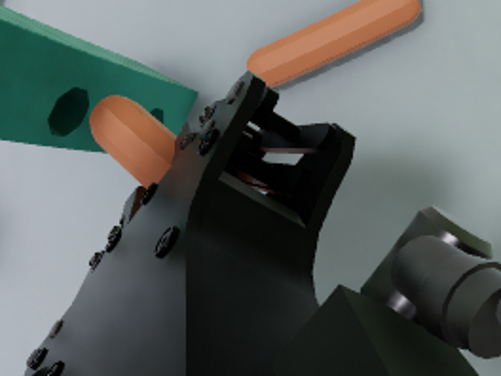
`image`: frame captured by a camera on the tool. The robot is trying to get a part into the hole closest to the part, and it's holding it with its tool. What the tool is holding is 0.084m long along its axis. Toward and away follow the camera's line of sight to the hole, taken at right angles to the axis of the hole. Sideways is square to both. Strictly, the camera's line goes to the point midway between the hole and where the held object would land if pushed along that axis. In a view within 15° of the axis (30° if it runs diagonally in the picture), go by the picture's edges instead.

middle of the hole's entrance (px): [69, 112]
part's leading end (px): [103, 110]
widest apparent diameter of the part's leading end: 43 px
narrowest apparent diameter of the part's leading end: 20 px
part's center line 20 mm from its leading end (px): [142, 144]
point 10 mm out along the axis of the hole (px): [88, 125]
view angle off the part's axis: 62°
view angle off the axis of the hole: 55°
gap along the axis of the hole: 11.1 mm
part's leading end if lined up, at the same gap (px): [90, 126]
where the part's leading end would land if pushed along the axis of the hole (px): [81, 96]
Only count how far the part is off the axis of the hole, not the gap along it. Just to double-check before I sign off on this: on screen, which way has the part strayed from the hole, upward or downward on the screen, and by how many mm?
Upward, 7.4 mm
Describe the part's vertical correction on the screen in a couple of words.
Move it down
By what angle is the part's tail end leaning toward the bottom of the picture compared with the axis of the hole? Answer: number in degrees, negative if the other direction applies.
+10
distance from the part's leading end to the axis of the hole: 7.5 mm
